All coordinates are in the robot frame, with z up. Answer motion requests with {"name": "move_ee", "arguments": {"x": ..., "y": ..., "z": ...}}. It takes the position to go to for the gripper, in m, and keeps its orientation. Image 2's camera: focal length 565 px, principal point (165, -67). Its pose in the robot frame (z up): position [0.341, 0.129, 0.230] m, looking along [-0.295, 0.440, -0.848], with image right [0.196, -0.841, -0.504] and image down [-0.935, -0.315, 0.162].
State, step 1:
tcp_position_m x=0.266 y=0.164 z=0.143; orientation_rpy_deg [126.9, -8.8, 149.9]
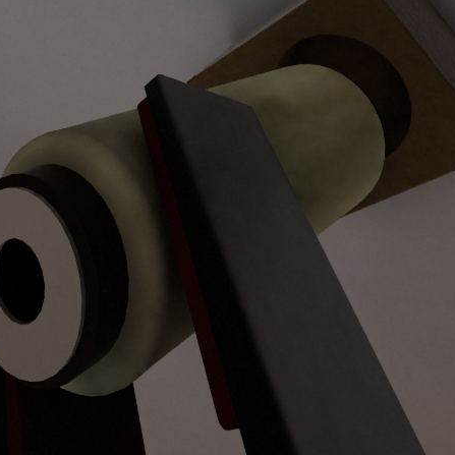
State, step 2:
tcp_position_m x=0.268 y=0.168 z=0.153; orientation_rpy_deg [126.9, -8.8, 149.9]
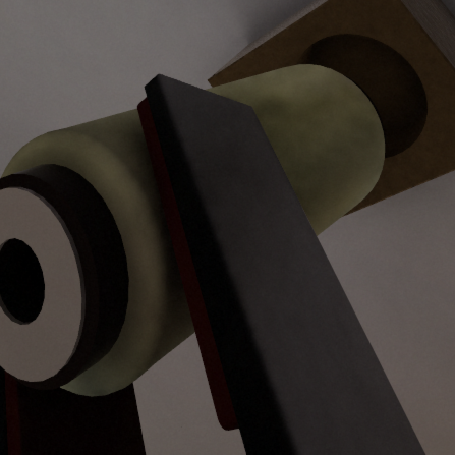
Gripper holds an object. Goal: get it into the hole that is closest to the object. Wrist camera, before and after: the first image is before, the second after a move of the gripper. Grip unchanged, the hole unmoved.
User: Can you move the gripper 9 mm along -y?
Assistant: {"name": "move_ee", "arguments": {"x": 0.268, "y": 0.159, "z": 0.153}}
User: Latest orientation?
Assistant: [126.9, -8.8, 149.9]
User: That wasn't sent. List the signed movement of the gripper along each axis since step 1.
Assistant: x=0.002 y=0.004 z=0.010
